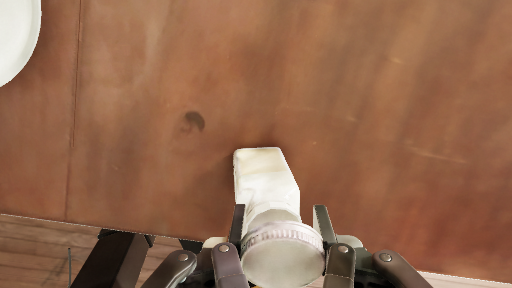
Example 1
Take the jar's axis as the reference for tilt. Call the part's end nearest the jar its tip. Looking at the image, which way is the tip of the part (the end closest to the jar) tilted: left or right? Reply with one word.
right
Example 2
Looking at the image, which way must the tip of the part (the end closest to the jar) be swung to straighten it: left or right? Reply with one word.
left
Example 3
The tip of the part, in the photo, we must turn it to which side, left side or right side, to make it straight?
left
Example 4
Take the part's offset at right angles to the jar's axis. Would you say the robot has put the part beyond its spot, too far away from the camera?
No
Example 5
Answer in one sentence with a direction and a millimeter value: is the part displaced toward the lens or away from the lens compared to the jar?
It is displaced 14.9 mm toward the lens.
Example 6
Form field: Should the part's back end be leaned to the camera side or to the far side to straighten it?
The back end should be leaned 14° to the camera side.
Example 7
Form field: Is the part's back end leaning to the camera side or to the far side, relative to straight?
The back end leans 14° to the far side.
